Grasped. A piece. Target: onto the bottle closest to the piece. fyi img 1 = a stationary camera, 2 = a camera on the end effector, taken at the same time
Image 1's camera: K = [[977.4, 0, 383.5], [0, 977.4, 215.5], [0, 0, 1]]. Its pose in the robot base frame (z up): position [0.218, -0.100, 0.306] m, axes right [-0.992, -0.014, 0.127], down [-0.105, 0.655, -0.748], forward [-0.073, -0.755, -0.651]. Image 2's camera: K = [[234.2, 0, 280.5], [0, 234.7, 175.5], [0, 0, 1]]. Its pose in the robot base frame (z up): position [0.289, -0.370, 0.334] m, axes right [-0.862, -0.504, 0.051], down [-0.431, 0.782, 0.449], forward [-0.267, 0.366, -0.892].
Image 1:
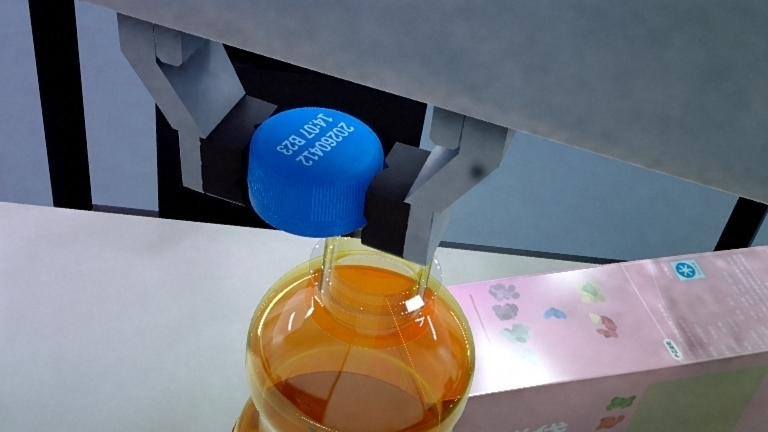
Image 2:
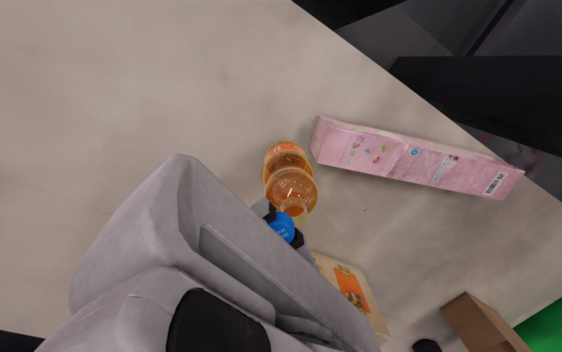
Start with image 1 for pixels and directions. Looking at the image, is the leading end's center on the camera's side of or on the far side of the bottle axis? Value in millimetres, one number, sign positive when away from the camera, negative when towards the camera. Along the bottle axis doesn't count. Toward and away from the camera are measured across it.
-5.4

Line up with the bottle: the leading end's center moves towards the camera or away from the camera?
Away

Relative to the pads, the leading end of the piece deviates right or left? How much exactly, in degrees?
1 deg left

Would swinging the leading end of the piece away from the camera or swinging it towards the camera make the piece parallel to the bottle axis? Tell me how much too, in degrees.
0 deg
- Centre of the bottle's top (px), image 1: (377, 258)
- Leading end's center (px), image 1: (314, 195)
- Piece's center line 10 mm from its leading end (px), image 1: (317, 159)
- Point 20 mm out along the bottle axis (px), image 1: (388, 193)
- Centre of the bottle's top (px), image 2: (294, 213)
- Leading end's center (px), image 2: (278, 224)
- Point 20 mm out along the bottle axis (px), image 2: (296, 226)
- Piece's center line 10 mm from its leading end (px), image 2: (278, 232)
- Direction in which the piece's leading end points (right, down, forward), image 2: [-0.03, -0.44, 0.90]
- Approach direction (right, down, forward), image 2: [-0.05, -0.45, 0.89]
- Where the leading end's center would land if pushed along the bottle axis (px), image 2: (277, 210)
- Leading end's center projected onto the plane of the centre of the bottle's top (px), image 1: (306, 265)
